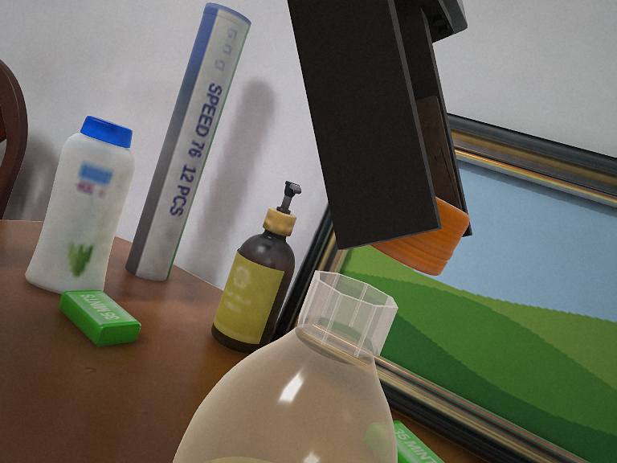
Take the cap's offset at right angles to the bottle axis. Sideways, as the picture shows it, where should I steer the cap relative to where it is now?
Further left

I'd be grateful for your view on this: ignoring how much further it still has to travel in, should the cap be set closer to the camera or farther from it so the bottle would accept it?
closer

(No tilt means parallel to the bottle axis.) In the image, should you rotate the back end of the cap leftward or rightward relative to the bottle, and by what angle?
Leftward, 9°

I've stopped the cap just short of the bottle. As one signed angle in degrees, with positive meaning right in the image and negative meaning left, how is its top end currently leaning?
9°

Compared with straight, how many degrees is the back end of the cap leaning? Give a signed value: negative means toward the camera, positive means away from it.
-3°
